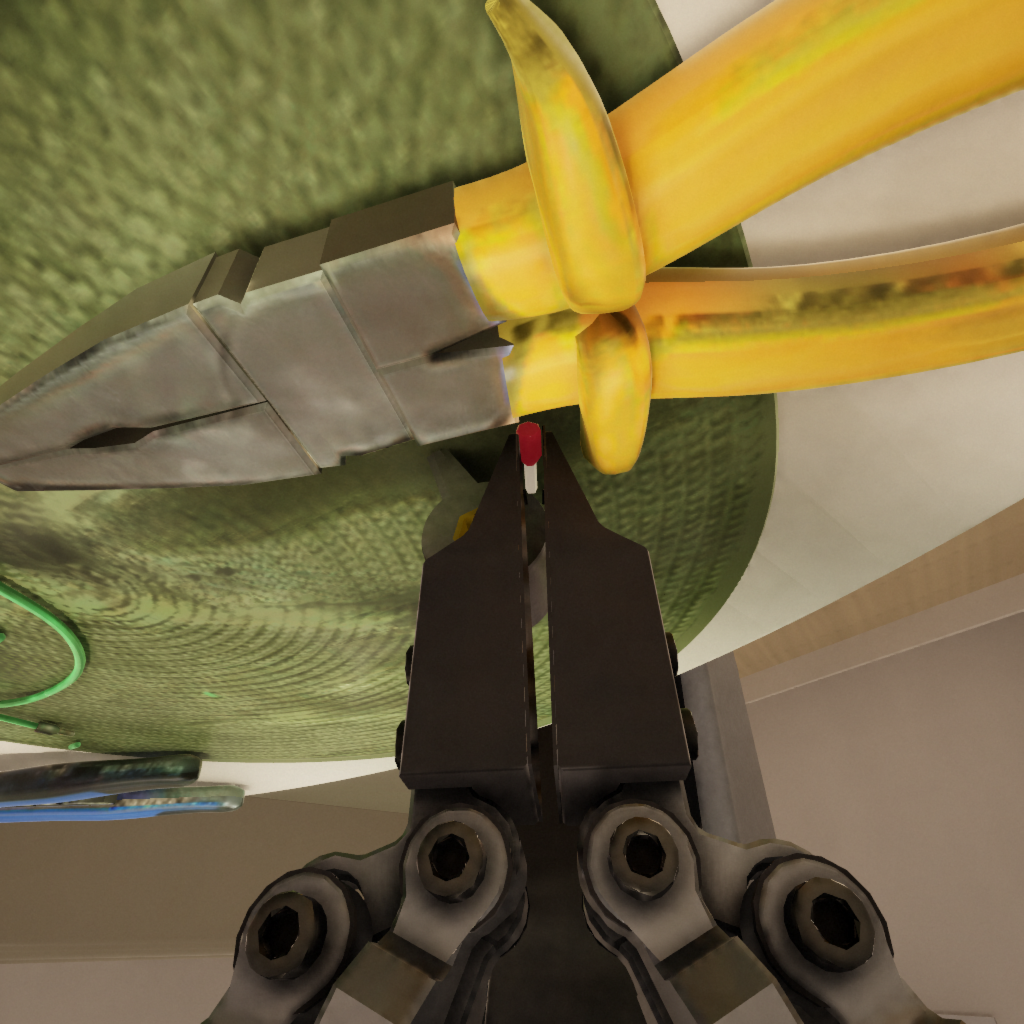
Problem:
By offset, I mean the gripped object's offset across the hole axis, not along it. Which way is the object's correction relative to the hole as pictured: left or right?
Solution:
Left

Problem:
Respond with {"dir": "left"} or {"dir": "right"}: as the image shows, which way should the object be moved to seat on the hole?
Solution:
{"dir": "left"}

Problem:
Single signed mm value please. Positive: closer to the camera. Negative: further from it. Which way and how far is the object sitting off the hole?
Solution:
-6

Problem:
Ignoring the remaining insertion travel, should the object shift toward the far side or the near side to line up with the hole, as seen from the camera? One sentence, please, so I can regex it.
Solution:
It should shift toward the near side.

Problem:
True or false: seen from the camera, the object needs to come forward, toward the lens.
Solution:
True

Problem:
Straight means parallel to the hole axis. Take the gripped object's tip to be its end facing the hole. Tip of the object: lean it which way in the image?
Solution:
Right

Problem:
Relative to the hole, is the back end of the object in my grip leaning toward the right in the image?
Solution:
Yes

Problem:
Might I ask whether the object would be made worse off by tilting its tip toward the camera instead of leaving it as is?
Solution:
Yes

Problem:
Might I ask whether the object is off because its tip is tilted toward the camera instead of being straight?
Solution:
Yes

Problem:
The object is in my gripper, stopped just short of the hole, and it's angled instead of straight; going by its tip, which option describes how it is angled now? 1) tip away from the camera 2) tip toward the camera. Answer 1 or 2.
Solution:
2
